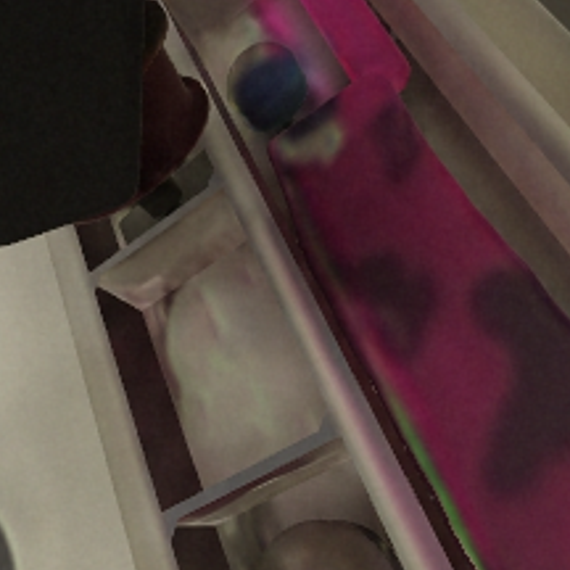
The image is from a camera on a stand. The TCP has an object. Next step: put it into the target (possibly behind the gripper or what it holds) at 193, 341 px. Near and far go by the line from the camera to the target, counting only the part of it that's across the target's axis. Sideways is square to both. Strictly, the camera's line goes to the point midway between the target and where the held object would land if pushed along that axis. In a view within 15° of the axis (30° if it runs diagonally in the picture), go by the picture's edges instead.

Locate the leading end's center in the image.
(121, 149)

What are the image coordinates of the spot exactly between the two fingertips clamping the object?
(58, 157)

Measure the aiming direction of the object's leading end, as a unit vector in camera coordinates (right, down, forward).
[0.41, 0.50, 0.76]

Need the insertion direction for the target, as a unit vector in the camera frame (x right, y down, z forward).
[0.44, 0.23, 0.87]

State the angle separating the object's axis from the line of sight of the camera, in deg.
66.1°

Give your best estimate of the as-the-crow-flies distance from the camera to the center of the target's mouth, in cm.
8.4 cm

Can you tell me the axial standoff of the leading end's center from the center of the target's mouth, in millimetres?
30.7 mm

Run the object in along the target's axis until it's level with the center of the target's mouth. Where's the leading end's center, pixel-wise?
(249, 272)

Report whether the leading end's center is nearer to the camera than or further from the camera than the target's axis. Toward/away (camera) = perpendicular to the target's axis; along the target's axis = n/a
Nearer

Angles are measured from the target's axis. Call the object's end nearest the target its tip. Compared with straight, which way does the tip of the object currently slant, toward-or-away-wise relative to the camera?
Toward the camera

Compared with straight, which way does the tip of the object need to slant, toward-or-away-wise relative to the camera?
Away from the camera

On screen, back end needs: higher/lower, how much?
Lower, 12.6°
